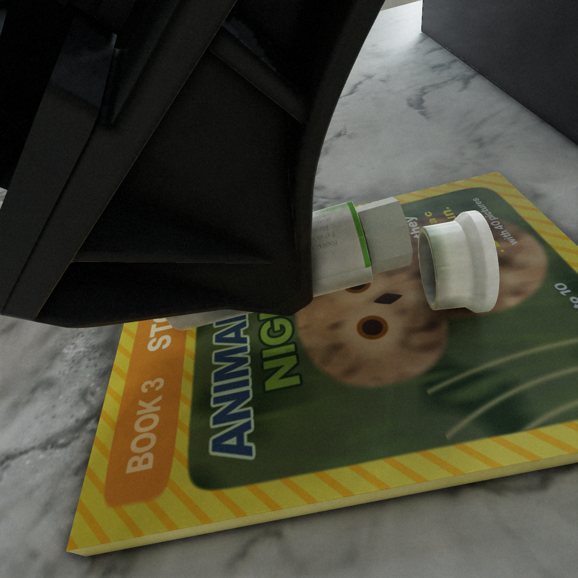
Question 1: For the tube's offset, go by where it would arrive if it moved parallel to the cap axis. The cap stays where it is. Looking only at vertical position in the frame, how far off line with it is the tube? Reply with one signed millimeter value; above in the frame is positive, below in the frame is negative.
+14.2 mm
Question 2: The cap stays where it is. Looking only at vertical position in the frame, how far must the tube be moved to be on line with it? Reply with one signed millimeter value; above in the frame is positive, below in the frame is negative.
-14.2 mm
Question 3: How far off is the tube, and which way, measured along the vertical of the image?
14.2 mm toward the top
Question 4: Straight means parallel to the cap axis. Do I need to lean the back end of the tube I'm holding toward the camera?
No.
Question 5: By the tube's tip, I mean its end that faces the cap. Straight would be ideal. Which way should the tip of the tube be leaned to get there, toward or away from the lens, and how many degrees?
Toward the lens, 4°
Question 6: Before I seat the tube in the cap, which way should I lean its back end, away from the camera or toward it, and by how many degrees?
Away from the camera, by 4 degrees.
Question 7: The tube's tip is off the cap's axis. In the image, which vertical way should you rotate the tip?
Down
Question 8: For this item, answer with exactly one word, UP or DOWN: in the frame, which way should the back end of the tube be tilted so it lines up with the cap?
UP
